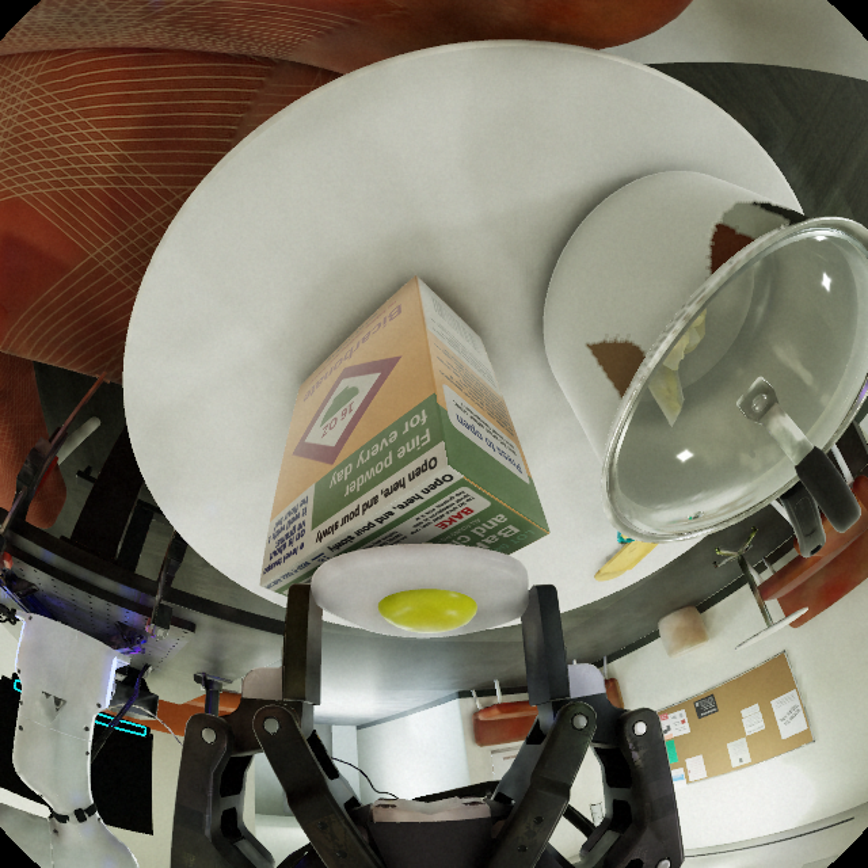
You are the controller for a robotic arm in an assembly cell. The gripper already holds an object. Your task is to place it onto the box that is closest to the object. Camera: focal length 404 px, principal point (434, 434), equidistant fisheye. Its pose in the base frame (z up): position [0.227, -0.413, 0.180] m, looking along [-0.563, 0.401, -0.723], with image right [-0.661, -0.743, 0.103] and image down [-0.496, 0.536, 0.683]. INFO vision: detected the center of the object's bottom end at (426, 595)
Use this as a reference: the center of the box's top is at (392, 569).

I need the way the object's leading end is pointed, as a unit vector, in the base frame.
[-0.06, -0.05, -1.00]
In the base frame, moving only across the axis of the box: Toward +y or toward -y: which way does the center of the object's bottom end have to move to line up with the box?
+y
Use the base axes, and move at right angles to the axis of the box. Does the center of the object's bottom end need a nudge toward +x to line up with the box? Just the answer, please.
Yes
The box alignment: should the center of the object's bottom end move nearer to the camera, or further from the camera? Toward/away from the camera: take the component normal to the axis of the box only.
Nearer
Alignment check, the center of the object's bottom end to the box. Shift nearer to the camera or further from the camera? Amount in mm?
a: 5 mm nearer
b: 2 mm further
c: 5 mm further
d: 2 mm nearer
a
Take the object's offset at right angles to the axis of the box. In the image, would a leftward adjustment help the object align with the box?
Yes
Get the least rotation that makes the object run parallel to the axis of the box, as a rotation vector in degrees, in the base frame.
[3, -3, 0]
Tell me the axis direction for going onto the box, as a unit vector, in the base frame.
[0.00, 0.00, -1.00]
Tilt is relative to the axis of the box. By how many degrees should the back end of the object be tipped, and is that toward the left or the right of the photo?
4°, toward the right.
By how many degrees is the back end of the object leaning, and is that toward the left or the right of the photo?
4°, toward the left.
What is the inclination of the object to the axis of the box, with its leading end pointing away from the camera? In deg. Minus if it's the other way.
0
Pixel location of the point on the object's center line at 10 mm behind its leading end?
(427, 623)
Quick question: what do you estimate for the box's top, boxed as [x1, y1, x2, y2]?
[256, 462, 551, 623]
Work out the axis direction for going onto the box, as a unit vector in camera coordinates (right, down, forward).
[-0.10, -0.68, 0.72]
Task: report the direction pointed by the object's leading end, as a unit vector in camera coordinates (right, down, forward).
[-0.03, -0.68, 0.73]
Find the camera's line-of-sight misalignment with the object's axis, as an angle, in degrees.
66°
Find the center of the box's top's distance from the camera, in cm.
13.2 cm
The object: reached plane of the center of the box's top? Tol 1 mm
No
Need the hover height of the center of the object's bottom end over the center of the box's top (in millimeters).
8 mm
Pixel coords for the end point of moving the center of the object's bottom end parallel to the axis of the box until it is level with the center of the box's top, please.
(424, 573)
